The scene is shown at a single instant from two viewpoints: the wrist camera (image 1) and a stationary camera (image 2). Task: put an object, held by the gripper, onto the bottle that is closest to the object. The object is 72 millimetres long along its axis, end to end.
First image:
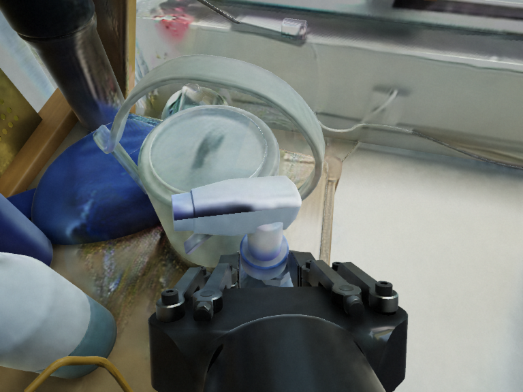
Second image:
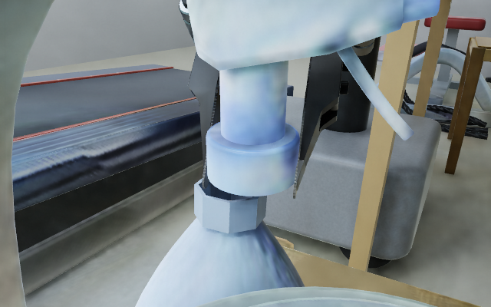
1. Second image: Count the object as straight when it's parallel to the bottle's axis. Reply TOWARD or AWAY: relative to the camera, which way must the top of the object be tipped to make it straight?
AWAY
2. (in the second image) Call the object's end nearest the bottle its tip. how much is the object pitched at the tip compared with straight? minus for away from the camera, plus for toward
-5°
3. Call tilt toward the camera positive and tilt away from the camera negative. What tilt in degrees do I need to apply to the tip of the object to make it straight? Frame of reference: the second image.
+5°
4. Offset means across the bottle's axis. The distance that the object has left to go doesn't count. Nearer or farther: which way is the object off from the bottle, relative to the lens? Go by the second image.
Nearer
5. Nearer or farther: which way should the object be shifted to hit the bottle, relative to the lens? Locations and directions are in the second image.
Farther
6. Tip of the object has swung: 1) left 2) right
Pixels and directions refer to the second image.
2
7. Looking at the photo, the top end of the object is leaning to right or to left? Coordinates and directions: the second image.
left
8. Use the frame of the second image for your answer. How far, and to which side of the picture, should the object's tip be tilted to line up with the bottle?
2° to the left
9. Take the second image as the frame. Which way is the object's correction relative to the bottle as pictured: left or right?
Left
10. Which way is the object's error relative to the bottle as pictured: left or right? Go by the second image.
Right
